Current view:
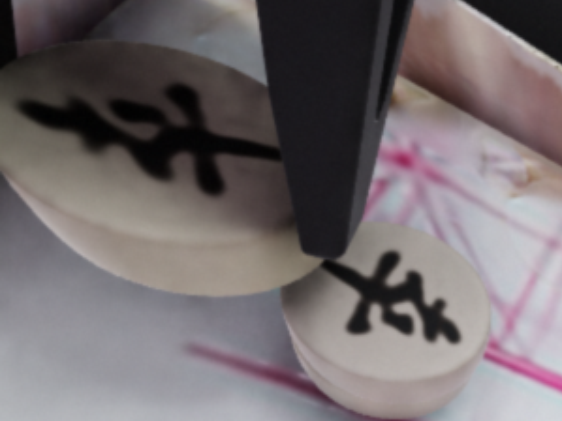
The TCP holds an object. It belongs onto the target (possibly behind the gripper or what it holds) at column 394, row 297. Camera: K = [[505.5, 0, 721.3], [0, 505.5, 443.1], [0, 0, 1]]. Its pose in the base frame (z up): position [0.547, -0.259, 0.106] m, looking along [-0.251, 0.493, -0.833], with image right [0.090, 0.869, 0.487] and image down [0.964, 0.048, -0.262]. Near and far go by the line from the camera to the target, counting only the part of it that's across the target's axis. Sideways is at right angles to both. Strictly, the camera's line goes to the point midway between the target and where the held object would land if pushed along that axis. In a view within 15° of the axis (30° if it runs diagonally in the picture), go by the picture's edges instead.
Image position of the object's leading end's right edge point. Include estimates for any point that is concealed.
[337, 207]
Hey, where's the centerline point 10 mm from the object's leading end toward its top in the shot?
[175, 140]
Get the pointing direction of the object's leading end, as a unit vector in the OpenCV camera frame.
[-0.48, 0.34, 0.81]
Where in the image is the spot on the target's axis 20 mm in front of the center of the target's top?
[385, 209]
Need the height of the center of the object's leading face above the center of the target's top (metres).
0.0047 m
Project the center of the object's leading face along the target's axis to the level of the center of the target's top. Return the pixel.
[220, 230]
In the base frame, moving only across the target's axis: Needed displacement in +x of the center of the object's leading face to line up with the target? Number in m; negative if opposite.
0.0057
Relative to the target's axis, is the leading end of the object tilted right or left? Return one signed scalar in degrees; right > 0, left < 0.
-2
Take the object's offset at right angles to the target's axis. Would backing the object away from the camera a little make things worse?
Yes
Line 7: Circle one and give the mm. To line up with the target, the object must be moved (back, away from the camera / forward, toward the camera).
Forward, toward the camera, 11.8 mm
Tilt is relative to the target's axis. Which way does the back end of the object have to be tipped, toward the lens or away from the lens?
Toward the lens
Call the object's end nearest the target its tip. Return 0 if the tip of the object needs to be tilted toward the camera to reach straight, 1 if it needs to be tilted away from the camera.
1
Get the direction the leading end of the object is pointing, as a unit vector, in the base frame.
[0.08, 0.00, -1.00]
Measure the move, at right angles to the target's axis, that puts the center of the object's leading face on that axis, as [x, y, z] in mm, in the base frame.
[5.7, 19.6, 0.0]
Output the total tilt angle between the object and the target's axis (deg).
5 degrees
